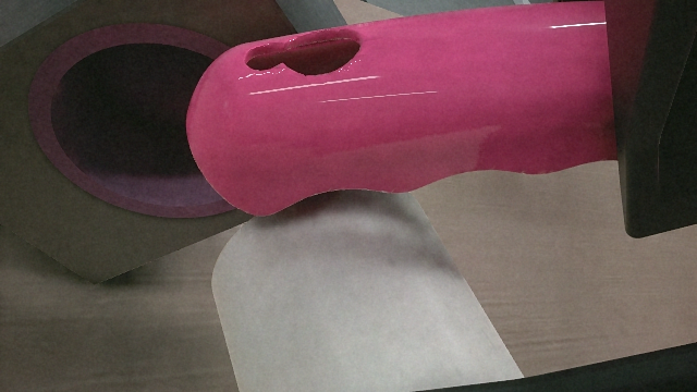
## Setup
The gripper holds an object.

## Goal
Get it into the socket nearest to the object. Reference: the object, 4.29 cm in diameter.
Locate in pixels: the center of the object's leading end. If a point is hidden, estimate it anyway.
x=320, y=255
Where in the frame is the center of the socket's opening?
x=165, y=135
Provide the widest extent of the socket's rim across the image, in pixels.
226
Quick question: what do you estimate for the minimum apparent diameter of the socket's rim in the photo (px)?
159
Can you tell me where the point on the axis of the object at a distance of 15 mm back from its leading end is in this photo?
x=347, y=318
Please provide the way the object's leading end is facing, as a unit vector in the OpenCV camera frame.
[-0.35, -0.69, 0.63]
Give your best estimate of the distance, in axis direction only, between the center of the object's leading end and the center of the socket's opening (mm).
28.4
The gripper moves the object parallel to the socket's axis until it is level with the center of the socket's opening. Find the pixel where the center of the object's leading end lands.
x=316, y=154
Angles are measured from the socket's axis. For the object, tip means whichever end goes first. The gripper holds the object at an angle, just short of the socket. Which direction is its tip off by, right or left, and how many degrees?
Left, 17 degrees
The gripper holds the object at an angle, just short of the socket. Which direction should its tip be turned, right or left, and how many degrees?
Right, 17 degrees
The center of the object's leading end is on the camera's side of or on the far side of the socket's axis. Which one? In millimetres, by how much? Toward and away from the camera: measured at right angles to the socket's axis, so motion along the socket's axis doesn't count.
1.7 mm to the far side
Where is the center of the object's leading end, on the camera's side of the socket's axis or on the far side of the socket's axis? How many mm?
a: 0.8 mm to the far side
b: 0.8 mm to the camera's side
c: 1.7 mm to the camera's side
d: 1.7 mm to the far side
d
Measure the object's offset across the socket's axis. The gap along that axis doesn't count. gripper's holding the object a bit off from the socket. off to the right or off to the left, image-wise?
to the right
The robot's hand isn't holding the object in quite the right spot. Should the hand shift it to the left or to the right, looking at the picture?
It should shift it to the left.
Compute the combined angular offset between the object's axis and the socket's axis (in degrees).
17
